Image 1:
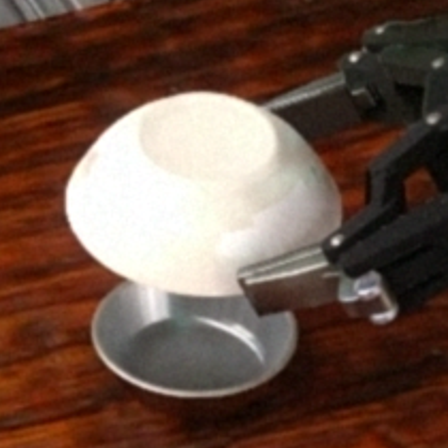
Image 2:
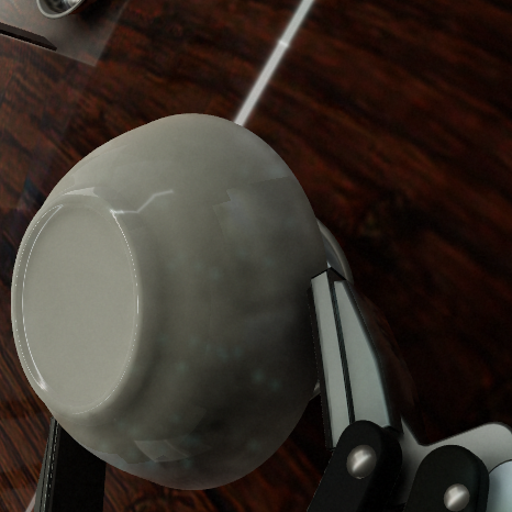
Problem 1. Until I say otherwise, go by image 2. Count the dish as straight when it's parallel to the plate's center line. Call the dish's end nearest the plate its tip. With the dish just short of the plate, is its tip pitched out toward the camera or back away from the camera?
Out toward the camera

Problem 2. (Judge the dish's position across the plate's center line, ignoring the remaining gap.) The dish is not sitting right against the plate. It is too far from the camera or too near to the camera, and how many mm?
Too near to the camera, by 5.4 mm.

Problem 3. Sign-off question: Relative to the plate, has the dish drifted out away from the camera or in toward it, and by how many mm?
In toward the camera, 5.4 mm

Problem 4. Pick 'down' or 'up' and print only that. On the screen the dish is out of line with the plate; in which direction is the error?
up
